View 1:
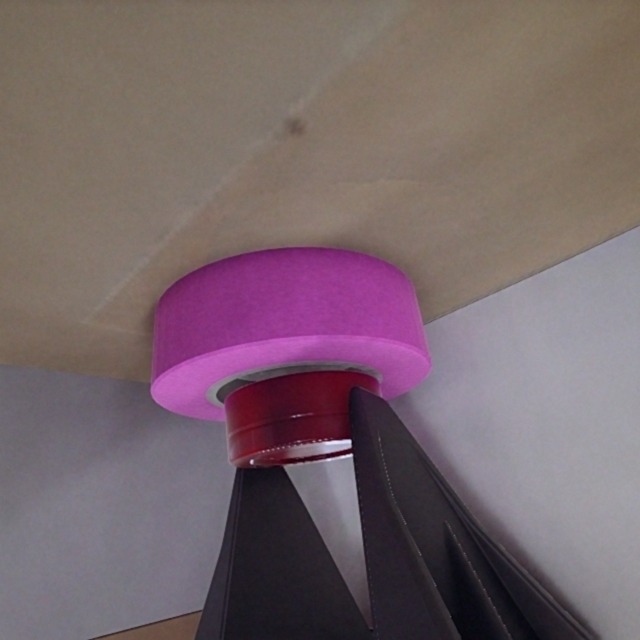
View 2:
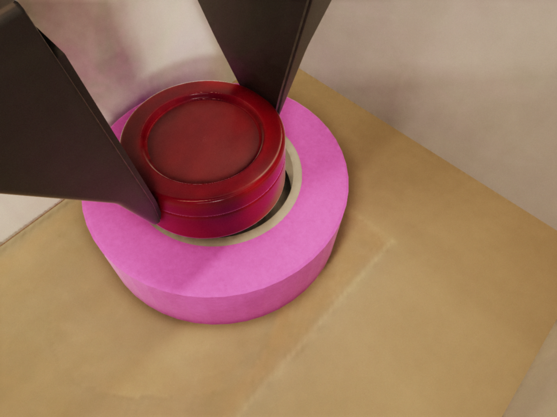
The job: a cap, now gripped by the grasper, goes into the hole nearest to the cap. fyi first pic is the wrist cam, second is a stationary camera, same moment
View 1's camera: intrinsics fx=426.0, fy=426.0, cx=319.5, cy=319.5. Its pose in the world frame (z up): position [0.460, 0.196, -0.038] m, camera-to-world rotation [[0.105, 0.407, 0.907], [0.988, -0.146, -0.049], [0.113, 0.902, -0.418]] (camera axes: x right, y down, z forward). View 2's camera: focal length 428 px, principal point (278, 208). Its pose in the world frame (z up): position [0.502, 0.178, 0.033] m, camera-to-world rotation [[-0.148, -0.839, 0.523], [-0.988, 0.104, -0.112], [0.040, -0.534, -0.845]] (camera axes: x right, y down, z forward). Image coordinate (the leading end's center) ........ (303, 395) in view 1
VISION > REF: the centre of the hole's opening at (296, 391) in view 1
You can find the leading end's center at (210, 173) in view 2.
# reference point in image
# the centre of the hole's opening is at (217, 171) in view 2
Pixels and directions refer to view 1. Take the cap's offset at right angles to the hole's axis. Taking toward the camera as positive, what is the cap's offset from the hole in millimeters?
2.4 mm
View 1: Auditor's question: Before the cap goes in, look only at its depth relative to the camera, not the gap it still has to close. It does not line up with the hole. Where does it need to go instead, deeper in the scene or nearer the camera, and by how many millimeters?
Deeper in the scene, 2.4 mm
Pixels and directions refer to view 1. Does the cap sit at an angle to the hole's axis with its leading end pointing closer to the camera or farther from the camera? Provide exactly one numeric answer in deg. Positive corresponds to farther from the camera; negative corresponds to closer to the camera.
-1
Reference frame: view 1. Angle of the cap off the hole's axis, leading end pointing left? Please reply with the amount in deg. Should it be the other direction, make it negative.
+1
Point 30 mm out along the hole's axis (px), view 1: (306, 500)
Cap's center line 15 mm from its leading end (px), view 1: (309, 448)
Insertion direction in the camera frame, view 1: [-0.11, -0.90, 0.42]
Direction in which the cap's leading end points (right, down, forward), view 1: [-0.13, -0.90, 0.41]
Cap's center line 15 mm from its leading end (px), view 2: (203, 139)
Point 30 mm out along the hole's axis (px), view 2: (208, 97)
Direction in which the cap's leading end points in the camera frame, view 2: [-0.02, 0.54, 0.84]
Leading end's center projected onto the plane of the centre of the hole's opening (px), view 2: (210, 177)
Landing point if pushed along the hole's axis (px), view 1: (302, 388)
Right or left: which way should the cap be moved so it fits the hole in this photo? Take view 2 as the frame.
right
